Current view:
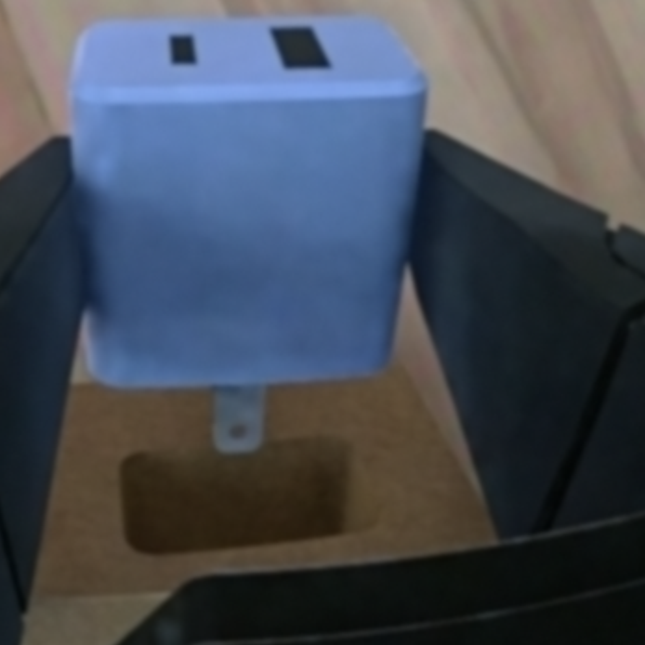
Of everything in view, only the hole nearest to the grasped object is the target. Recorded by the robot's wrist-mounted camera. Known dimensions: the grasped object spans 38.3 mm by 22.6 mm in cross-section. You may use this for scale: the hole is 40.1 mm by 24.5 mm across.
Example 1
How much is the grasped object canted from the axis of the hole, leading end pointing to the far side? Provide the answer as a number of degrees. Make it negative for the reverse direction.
6
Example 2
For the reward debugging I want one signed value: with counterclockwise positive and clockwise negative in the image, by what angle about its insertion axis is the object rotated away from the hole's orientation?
-4°
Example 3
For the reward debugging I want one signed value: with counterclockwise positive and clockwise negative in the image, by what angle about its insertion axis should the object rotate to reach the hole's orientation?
4°
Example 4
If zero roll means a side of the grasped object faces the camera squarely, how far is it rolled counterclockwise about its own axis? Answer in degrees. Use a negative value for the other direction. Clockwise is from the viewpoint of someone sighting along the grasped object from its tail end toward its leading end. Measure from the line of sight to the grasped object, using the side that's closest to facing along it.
6
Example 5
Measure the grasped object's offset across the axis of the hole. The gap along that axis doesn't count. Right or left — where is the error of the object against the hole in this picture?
Left
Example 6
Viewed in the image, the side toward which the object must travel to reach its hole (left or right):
Right
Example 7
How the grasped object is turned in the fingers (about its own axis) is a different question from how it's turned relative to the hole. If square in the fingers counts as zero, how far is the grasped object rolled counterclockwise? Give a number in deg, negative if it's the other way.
1
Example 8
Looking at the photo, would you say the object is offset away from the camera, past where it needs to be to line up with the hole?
No
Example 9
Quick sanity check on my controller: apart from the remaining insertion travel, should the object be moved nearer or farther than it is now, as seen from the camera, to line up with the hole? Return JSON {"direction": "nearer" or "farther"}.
{"direction": "farther"}
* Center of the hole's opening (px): (247, 492)
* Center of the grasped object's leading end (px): (233, 416)
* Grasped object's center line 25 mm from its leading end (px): (238, 278)
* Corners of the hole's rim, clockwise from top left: (116, 452), (348, 431), (390, 527), (125, 557)
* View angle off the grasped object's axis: 45°
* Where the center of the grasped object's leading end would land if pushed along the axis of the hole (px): (228, 516)
